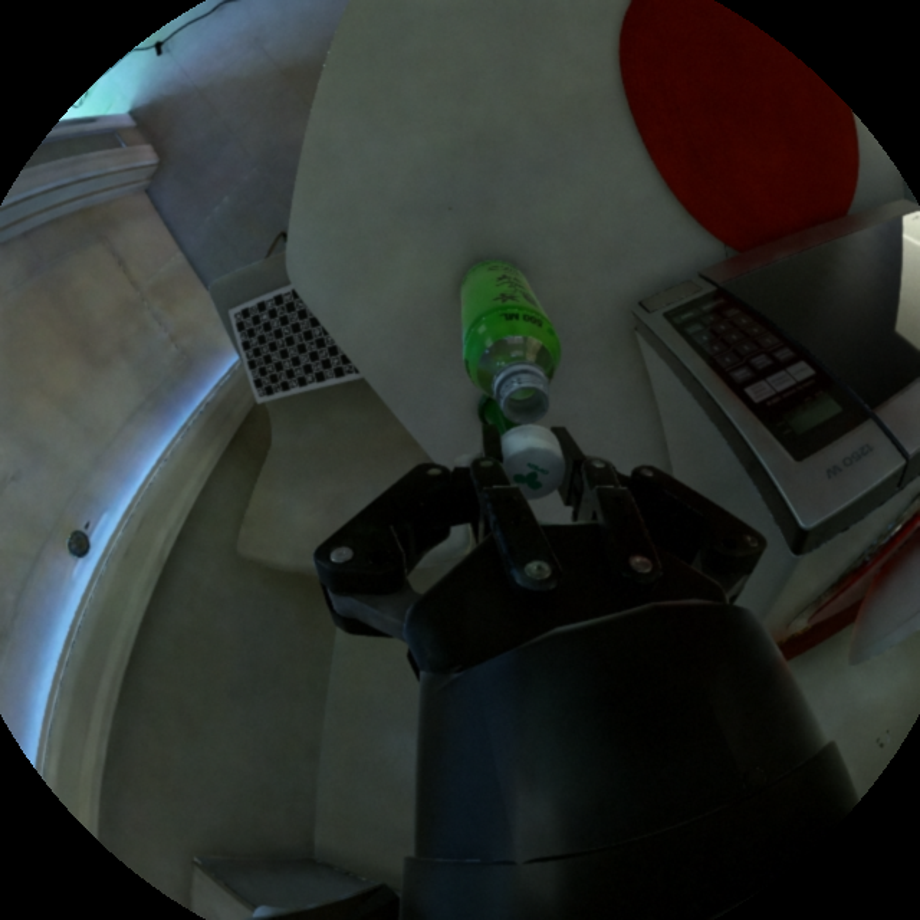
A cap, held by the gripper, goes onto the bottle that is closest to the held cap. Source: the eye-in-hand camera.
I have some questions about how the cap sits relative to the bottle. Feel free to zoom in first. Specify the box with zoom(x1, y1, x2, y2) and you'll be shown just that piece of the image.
zoom(450, 350, 620, 520)
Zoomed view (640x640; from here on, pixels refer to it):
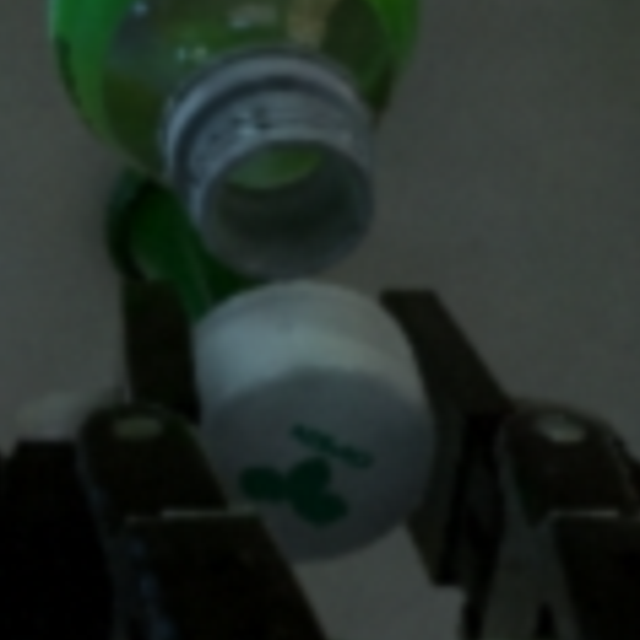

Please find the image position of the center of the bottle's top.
x=287, y=212

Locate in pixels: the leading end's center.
x=290, y=381

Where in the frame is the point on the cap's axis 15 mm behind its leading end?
x=307, y=461

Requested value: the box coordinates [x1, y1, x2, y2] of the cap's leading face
[166, 276, 411, 475]

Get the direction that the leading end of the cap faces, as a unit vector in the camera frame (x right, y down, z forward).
[0.01, -0.61, 0.79]

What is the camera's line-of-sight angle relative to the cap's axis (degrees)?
37°

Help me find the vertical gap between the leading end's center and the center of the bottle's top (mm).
35.7 mm

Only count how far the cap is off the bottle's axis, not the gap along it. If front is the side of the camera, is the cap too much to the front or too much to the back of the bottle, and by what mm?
Too much to the front, 2.0 mm.

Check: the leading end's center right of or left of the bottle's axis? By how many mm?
left, 4.5 mm

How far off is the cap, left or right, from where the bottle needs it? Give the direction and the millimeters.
4.5 mm left
